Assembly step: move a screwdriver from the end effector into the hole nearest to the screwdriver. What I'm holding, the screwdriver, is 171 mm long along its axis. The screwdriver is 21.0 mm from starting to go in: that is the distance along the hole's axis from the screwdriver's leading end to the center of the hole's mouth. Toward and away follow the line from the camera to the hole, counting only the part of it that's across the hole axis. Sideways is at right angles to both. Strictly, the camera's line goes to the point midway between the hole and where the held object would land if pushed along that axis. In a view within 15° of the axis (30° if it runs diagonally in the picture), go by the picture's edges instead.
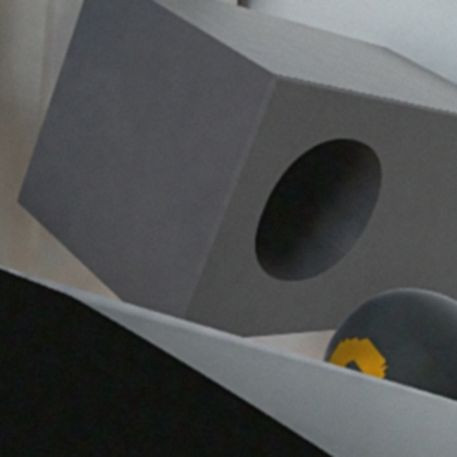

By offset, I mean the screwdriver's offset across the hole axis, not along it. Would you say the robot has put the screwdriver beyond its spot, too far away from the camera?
No
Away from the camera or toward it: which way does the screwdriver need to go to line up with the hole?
away
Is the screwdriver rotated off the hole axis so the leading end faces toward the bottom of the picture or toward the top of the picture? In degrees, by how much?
10° up
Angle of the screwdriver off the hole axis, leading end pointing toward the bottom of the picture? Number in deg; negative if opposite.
-10
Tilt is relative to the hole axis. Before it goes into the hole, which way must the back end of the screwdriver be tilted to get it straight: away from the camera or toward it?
The back end must be tilted 7° away from the camera.
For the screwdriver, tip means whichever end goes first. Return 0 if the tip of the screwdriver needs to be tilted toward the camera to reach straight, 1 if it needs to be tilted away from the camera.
0
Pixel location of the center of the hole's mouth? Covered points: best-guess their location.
[321, 211]
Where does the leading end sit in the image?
[373, 331]
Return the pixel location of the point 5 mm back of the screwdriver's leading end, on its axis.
[402, 366]
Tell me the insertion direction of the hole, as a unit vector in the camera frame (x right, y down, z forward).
[-0.68, -0.46, 0.57]
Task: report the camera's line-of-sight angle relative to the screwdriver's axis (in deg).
54
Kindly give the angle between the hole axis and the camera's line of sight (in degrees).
54
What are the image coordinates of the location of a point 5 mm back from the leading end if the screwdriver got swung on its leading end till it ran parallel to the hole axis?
[411, 361]
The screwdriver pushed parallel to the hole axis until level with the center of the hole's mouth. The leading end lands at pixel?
[235, 225]
